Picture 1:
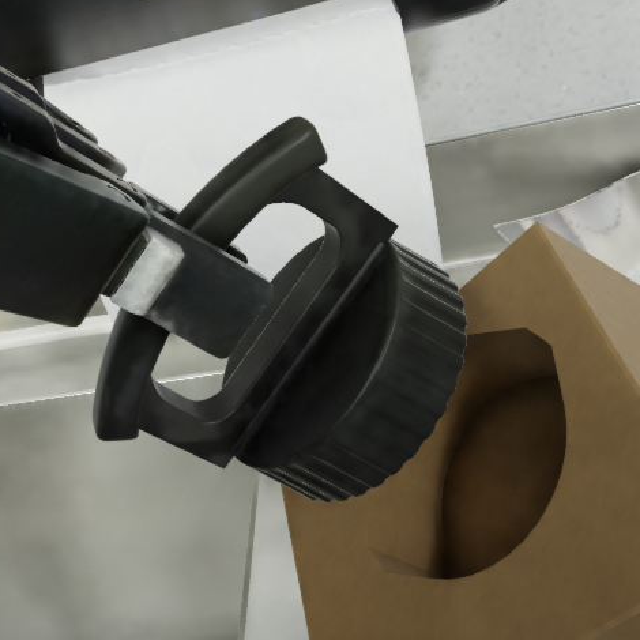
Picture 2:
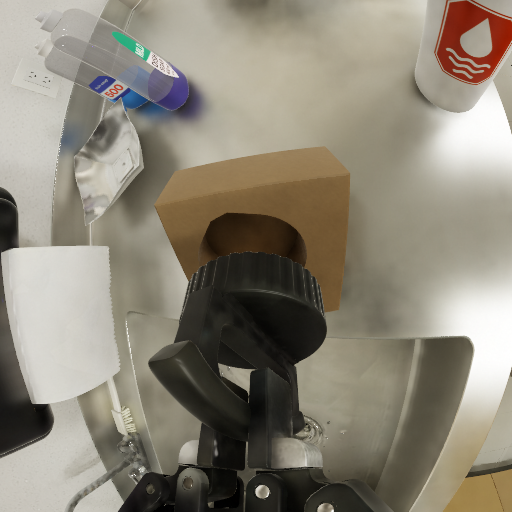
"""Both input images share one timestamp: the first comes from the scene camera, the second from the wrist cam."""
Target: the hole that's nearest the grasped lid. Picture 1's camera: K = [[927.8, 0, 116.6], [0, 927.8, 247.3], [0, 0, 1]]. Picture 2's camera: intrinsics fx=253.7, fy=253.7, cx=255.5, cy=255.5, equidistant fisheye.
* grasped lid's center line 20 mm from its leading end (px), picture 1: (304, 343)
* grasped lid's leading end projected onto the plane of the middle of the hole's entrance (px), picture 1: (480, 434)
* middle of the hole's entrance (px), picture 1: (455, 451)
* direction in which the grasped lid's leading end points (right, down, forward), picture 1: [0.83, 0.47, 0.30]
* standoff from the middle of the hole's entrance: 43.2 mm
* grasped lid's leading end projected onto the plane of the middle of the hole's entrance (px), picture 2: (251, 249)
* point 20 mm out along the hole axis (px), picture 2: (254, 283)
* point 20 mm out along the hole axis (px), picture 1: (403, 426)

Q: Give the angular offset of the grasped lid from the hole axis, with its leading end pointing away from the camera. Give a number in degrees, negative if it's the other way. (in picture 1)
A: -3

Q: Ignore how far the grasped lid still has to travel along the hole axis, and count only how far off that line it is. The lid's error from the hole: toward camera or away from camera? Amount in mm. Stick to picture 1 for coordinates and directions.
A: Toward camera, 6.1 mm.

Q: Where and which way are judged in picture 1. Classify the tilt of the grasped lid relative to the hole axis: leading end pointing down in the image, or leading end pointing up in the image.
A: down

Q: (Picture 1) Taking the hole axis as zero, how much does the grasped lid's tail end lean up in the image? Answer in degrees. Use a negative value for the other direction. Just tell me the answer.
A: 3
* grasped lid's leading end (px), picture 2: (253, 303)
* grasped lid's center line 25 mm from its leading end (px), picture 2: (251, 346)
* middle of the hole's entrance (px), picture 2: (253, 261)
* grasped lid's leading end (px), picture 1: (363, 376)

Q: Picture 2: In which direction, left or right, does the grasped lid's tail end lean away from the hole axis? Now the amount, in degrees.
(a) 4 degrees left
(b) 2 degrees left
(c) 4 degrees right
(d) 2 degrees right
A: a

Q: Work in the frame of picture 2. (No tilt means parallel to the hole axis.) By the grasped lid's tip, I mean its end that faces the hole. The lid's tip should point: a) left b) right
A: a
